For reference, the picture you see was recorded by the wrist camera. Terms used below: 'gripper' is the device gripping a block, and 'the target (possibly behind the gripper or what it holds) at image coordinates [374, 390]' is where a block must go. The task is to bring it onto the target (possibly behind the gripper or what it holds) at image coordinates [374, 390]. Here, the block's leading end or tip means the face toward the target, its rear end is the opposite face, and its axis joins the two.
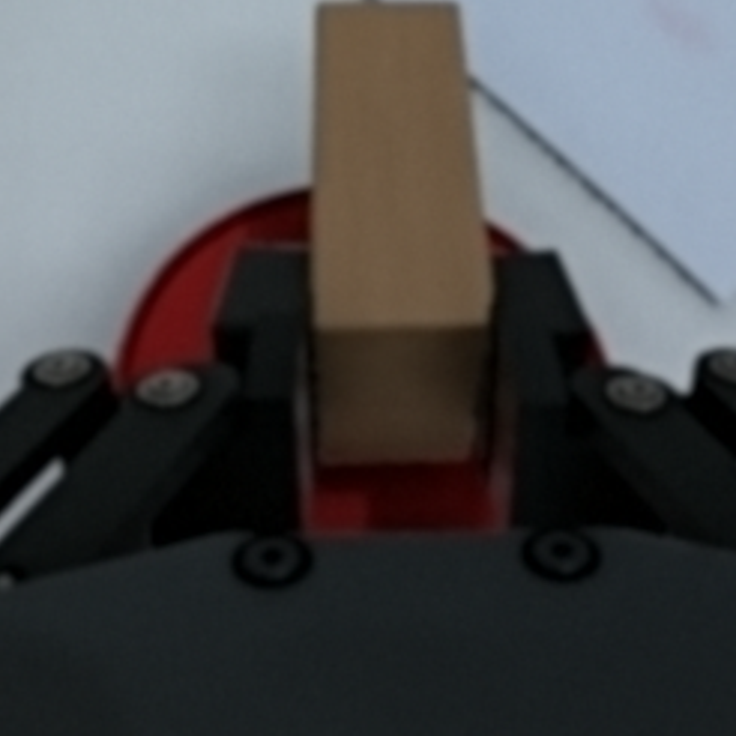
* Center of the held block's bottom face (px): (387, 299)
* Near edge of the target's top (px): (296, 635)
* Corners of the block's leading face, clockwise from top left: (320, 163), (444, 161), (468, 462), (320, 465)
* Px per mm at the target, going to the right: 8.2
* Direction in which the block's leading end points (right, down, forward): [-0.03, 0.50, 0.87]
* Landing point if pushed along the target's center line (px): (383, 311)
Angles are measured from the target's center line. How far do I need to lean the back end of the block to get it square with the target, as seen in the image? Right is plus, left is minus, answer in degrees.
8°
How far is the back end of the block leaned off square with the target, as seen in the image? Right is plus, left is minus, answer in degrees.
-8°
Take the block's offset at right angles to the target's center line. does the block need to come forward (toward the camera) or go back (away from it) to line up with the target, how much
forward, 11 mm
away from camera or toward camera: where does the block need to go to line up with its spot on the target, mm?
toward camera, 11 mm
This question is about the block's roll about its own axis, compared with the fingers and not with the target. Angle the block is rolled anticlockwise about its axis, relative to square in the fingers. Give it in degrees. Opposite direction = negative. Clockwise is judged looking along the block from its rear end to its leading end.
1
